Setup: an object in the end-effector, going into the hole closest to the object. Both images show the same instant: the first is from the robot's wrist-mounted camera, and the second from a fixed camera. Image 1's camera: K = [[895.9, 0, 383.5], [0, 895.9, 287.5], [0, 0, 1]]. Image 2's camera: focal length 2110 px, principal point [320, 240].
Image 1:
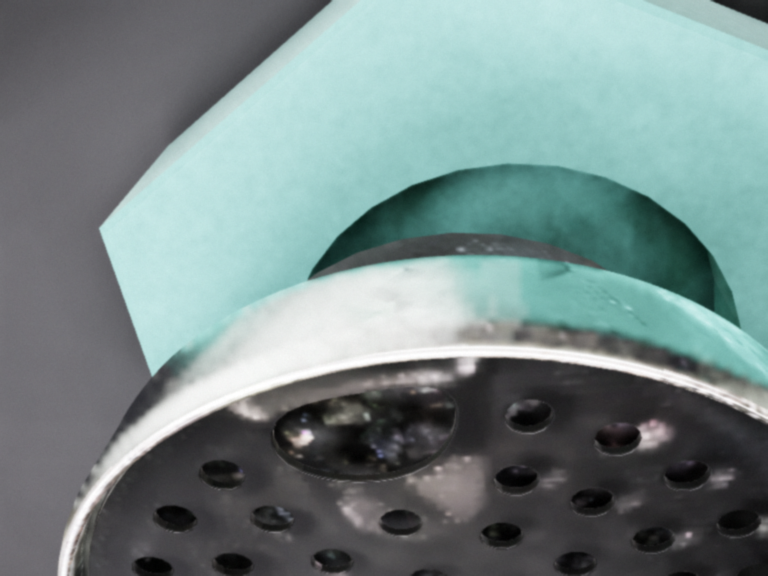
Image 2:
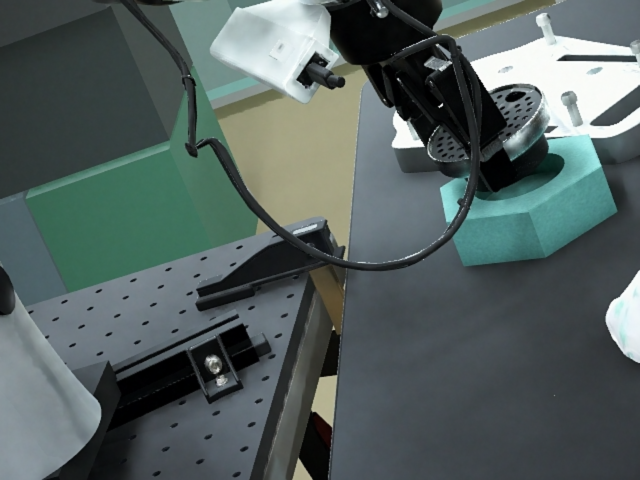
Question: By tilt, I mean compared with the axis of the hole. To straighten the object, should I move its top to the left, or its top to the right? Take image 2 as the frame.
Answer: Top to the right
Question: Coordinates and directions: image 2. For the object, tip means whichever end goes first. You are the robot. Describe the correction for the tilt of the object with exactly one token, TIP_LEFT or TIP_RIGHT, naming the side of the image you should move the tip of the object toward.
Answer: TIP_LEFT
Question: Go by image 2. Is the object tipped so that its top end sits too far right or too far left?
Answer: left
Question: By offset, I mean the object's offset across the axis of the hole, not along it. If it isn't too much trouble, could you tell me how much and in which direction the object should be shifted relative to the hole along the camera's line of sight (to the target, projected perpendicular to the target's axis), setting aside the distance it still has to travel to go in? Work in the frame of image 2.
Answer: 7 mm toward the camera
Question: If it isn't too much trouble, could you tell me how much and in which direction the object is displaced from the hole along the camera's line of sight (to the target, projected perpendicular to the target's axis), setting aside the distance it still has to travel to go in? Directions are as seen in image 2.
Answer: 7 mm away from the camera
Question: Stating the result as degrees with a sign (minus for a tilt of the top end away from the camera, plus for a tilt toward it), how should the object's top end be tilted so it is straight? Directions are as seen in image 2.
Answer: -4°
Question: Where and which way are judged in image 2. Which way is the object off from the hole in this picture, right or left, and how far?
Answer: Left, 3 mm
